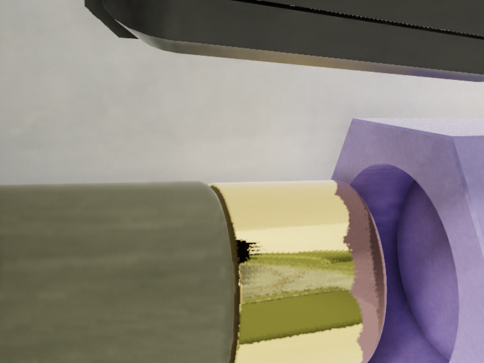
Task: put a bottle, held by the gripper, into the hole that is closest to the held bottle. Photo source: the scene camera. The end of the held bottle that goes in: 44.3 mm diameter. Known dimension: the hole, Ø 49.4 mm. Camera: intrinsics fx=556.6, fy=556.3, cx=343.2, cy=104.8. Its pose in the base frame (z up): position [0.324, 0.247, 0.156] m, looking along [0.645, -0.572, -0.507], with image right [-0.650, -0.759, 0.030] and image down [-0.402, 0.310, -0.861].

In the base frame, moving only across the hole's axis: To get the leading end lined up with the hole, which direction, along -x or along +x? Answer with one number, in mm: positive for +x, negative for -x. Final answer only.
-11.0
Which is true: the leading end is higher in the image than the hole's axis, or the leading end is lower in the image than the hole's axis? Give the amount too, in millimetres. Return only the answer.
Higher, 2.0 mm
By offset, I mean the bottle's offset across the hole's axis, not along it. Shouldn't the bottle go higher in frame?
No
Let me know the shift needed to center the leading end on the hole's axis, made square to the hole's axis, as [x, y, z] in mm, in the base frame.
[-11.0, 1.0, 8.5]
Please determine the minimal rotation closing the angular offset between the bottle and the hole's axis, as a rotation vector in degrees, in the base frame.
[-1, 0, 2]
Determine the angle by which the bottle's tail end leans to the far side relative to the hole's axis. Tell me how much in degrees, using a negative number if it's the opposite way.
1
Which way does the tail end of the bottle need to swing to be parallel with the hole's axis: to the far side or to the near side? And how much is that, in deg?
Near side, 1°
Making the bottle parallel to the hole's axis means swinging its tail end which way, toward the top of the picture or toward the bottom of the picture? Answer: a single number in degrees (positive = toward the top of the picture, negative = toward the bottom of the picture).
-2
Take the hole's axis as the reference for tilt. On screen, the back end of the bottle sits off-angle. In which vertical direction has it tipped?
Up
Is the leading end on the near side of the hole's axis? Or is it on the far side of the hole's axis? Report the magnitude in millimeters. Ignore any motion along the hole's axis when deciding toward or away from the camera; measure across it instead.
Far side, 13.8 mm
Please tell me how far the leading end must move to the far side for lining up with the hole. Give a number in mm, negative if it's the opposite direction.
-13.8
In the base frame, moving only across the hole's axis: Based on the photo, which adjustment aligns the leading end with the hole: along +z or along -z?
+z
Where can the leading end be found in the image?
(341, 271)
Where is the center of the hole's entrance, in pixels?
(386, 273)
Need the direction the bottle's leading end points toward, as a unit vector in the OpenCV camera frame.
[0.89, 0.04, 0.46]
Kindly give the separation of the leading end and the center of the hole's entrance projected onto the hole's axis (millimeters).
4.1 mm
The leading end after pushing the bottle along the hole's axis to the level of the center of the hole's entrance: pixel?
(355, 269)
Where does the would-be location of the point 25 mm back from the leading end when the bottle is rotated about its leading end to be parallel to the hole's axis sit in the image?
(243, 286)
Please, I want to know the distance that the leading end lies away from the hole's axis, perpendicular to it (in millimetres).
14.0 mm
